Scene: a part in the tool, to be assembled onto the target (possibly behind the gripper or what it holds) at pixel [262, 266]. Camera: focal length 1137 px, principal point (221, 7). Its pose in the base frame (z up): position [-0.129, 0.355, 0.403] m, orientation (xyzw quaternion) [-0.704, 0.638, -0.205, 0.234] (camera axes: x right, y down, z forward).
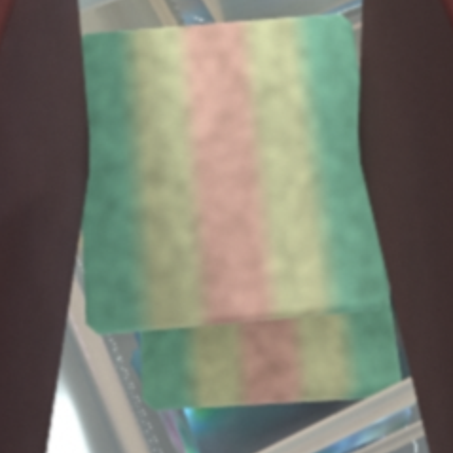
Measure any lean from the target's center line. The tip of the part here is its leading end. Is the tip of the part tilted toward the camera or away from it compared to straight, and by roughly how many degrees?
Away from the camera, 14°

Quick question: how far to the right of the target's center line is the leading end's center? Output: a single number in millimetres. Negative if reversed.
-3.1

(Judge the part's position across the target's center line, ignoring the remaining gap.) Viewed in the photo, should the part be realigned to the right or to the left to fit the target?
Right

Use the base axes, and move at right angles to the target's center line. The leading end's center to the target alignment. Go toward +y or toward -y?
-y

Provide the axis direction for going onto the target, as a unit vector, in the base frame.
[0.00, 0.00, -1.00]

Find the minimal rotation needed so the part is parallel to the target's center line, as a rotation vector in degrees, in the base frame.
[-2, 14, 0]

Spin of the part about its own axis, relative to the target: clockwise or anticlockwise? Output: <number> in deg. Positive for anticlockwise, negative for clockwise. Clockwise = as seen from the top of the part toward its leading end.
2

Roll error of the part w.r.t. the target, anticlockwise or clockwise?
anticlockwise

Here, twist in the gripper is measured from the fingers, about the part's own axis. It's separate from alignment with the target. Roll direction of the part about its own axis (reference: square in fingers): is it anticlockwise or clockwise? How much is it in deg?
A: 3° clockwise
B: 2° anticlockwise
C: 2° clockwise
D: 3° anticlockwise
D

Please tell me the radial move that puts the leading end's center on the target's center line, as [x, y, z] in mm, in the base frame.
[0.1, -3.1, 0.0]
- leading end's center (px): (225, 172)
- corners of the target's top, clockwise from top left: (137, 158), (370, 146), (406, 388), (139, 403)
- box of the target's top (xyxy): [137, 146, 406, 403]
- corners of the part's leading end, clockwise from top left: (77, 45), (347, 23), (387, 310), (89, 337)
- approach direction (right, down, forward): [0.01, 0.59, 0.81]
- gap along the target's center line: 16.1 mm
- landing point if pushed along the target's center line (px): (226, 263)
